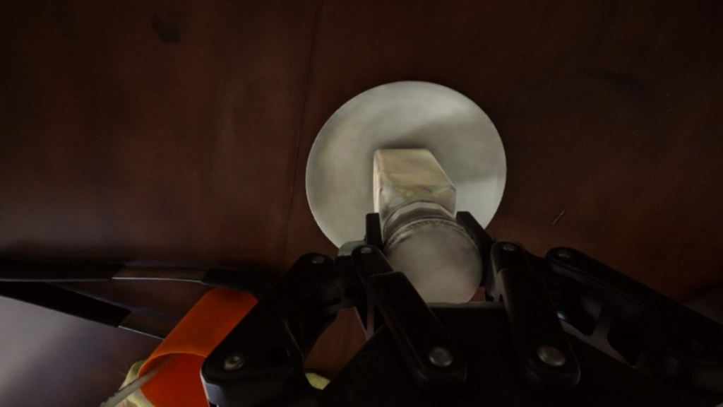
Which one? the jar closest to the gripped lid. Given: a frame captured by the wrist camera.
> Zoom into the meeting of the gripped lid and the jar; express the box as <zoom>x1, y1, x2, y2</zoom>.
<zoom>340, 190, 510, 360</zoom>
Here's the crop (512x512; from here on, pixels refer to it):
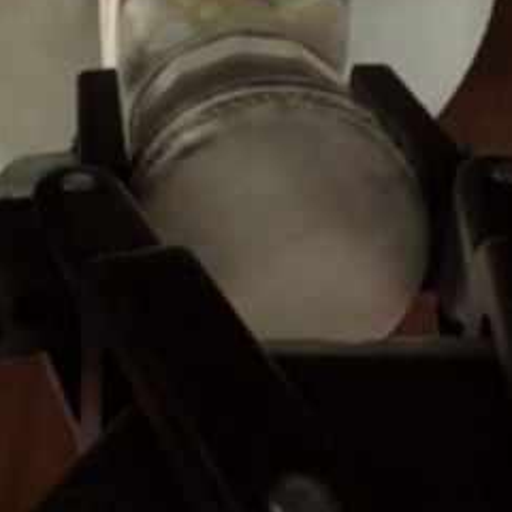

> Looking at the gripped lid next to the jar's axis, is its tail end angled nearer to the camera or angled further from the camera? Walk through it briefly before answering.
Leading end at [265, 219]
10 mm back along its center line: [279, 250]
If it were straight, that would be at [278, 261]
The difference has a component of 10.3 px nearer to the camera
At about 5.84 px/mm, that's 10.3 / 5.84 = 1.8 mm
Its tail end leans asin(1.8 / 10) = 10° that way, so its leading end points further from the camera
Final answer: nearer

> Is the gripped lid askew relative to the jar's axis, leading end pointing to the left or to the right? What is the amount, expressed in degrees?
3° left

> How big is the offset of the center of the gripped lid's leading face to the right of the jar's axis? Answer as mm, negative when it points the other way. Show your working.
Leading end at [265, 219], jar at [248, 158]
Gap along the axis ≈ 16.2 mm
Pushed straight on, it lands at [246, 160]
Its miss has a component of 2.1 px to the left
Scale that way ≈ 6.21 px/mm
Offset = 2.1 / 6.21 = 0.3 mm
Final answer: -0.3

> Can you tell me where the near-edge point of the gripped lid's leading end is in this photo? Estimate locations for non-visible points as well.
[220, 82]

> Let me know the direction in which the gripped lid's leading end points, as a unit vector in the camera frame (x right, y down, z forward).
[0.01, -0.25, 0.97]

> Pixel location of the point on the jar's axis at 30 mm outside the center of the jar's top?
[286, 277]

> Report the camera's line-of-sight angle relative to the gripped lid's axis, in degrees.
27
